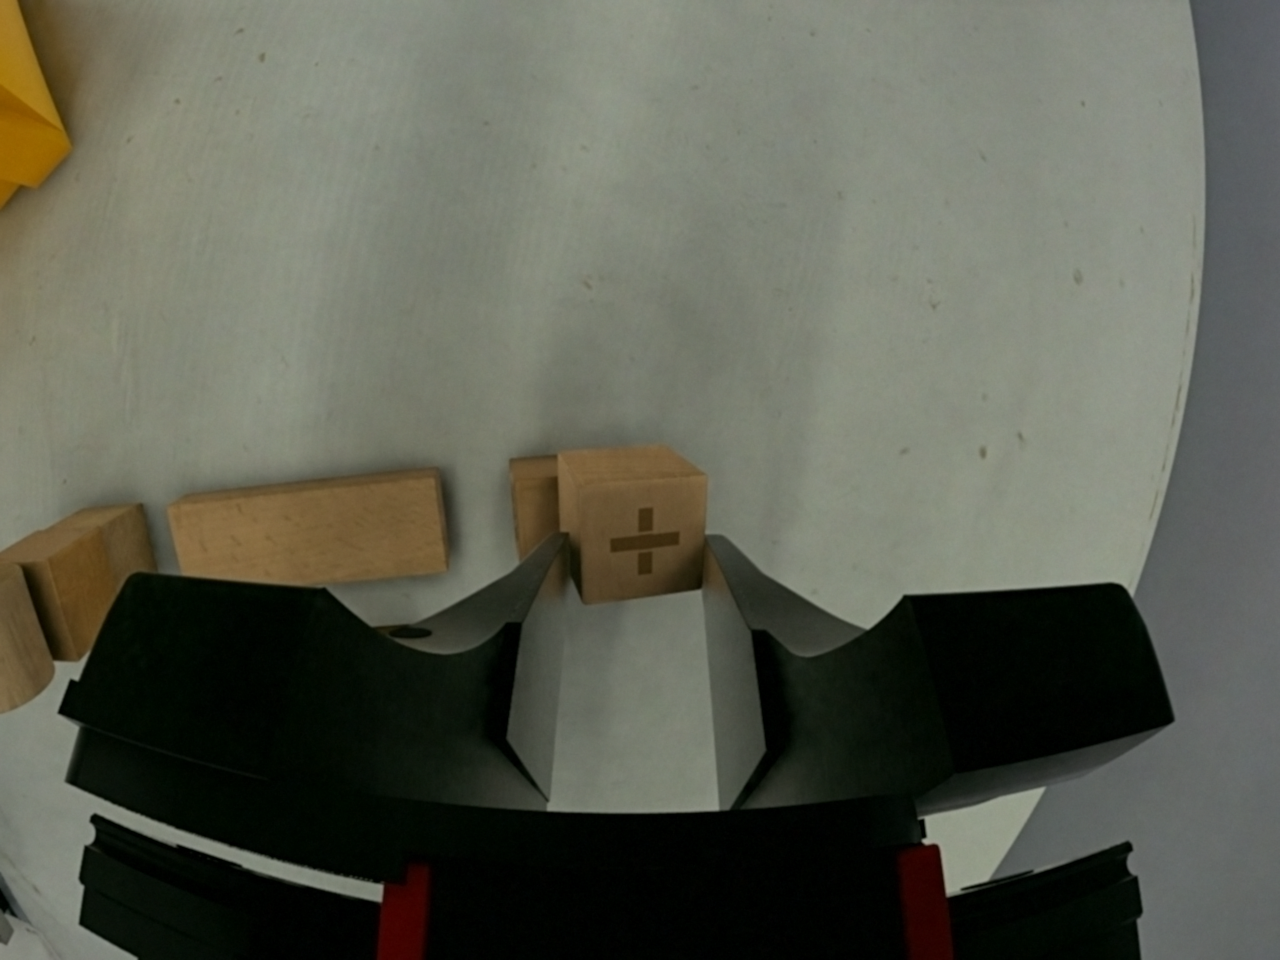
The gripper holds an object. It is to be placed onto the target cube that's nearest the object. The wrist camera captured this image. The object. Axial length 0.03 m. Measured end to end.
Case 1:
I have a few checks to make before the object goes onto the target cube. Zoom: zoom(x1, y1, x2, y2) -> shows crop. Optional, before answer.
zoom(430, 290, 750, 610)
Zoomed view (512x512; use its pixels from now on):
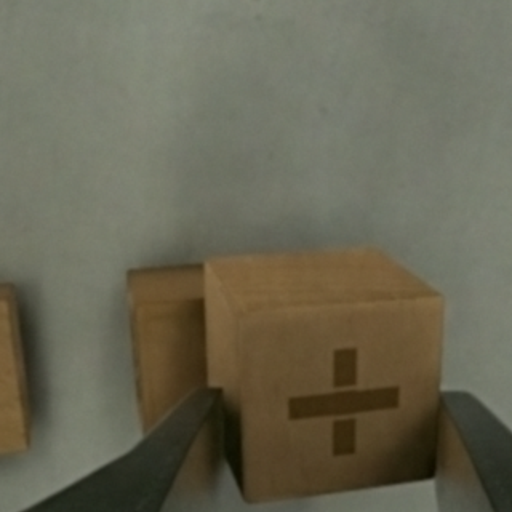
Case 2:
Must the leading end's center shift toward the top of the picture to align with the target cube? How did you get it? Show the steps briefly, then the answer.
Leading end at (292, 336), target cube at (227, 381)
Gap along the axis ≈ 3.1 mm
Pushed straight on, it lands at (288, 331)
Its miss has a component of 45.3 px toward the top of the picture
Scale that way ≈ 5.52 px/mm
Offset = 45.3 / 5.52 = 8.2 mm
=> no
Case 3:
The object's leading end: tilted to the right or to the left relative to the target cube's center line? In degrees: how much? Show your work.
Leading end at (292, 336)
30 mm back along its center line: (344, 402)
If it were straight, that would be at (338, 393)
The difference has a component of 6.6 px to the right
At about 6.85 px/mm, that's 6.6 / 6.85 = 1.0 mm
Its back end leans asin(1.0 / 30) = 2° that way, so its leading end points to the left
=> left, 2 degrees
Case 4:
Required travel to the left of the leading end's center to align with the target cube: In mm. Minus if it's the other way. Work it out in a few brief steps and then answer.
Leading end at (292, 336), target cube at (227, 381)
Gap along the axis ≈ 3.1 mm
Pushed straight on, it lands at (288, 331)
Its miss has a component of 63.1 px to the right
Scale that way ≈ 5.7 px/mm
Offset = 63.1 / 5.7 = 11.1 mm
=> 11.1
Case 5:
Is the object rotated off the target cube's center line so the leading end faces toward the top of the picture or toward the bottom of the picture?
up
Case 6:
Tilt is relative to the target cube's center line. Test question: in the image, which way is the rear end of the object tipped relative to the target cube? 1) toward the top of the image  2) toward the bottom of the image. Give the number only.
2
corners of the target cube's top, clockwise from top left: (132, 304), (309, 288), (314, 451), (147, 470)
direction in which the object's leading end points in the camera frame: [-0.29, -0.29, 0.91]
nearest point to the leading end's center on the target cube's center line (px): (229, 386)
